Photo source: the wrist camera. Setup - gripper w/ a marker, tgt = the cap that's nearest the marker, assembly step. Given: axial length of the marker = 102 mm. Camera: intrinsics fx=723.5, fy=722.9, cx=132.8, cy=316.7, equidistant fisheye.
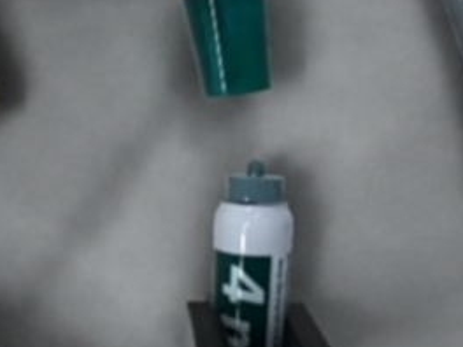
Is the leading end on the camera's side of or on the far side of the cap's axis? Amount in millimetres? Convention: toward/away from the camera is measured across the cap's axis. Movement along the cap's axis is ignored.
Hard to tell from this view: probably between 4.0 mm to the camera's side and 16.0 mm to the far side. I'd look again from closer, or from another side.
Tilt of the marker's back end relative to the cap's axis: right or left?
Left
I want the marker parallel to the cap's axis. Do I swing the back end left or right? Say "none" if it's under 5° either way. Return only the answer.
Right
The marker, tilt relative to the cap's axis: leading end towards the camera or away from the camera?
Away
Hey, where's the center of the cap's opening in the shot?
[237, 91]
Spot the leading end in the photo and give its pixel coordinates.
[256, 159]
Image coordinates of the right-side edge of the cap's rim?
[268, 88]
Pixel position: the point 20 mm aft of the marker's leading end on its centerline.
[252, 248]
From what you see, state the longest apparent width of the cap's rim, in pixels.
61
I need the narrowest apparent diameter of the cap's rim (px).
5
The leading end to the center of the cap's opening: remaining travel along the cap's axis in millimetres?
15.4 mm
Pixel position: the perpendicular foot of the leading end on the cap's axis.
[247, 160]
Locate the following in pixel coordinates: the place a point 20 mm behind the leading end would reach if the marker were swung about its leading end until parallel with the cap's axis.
[266, 245]
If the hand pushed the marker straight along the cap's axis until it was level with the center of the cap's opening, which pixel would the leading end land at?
[246, 90]
